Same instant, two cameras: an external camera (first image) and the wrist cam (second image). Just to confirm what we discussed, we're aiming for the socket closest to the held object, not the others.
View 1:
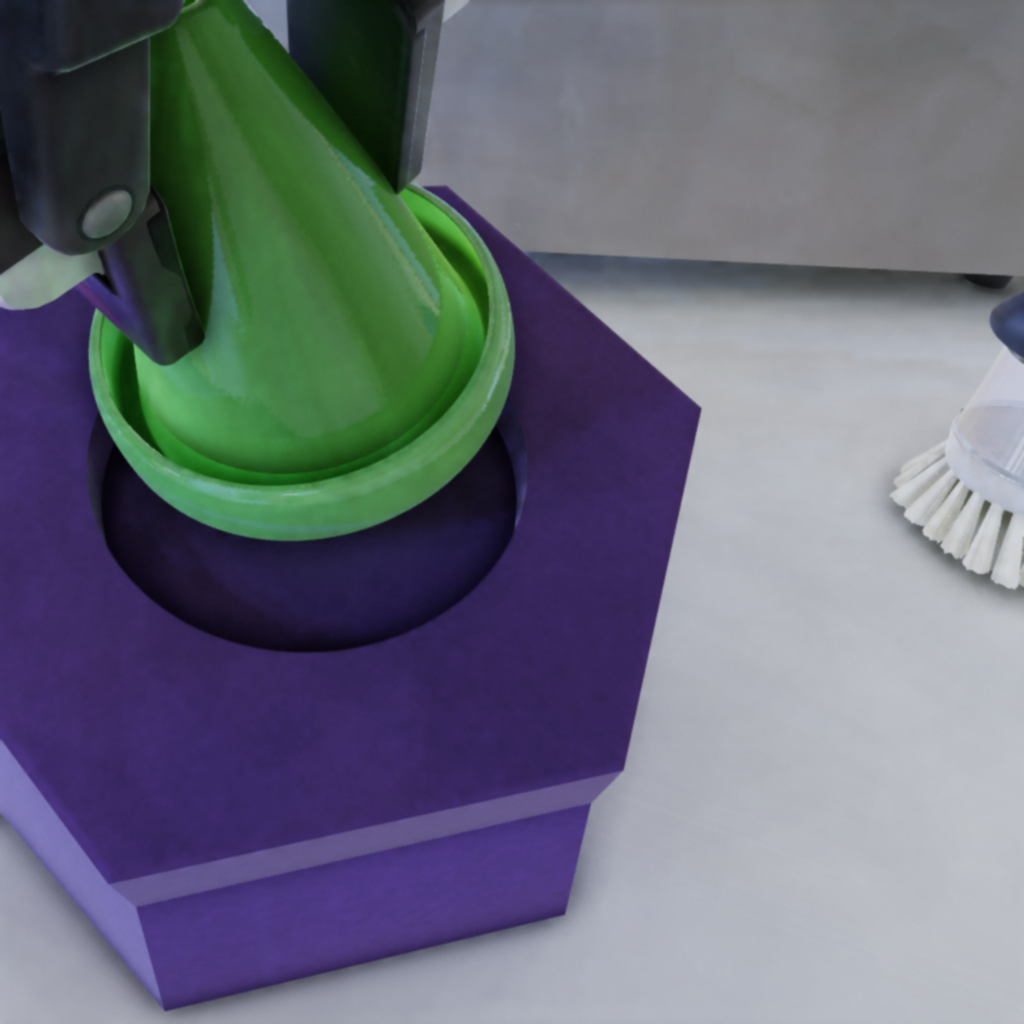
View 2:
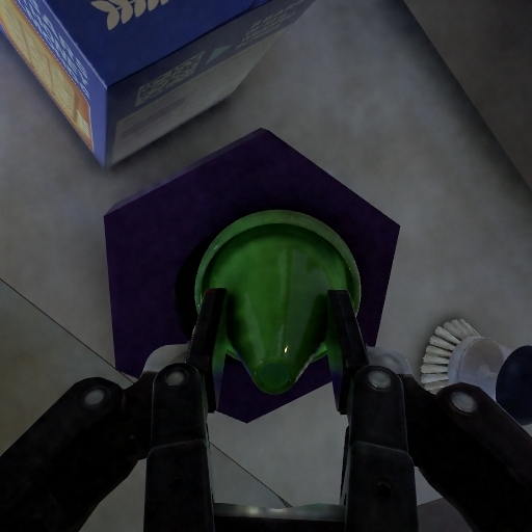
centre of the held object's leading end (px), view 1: [314, 359]
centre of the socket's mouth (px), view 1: [317, 450]
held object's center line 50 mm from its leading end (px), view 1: [230, 132]
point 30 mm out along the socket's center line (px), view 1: [315, 339]
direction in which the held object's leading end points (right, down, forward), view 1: [0.02, 0.43, 0.90]
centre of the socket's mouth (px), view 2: [256, 299]
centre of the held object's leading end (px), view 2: [277, 288]
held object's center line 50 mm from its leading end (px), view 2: [276, 344]
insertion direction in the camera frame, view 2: [-0.15, -0.37, 0.91]
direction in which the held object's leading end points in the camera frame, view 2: [0.04, -0.30, 0.95]
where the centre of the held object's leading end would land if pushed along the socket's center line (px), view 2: [274, 279]
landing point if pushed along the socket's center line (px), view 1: [315, 392]

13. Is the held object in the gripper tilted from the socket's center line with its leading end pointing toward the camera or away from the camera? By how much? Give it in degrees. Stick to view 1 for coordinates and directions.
away, 4°

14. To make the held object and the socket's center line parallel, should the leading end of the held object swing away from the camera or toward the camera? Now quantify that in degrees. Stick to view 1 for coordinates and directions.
toward, 4°

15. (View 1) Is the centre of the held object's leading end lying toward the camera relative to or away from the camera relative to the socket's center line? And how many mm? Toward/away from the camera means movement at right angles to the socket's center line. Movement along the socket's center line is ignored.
away, 12.7 mm

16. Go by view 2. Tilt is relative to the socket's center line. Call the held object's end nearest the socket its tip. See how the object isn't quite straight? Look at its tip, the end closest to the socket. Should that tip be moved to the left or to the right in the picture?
Left
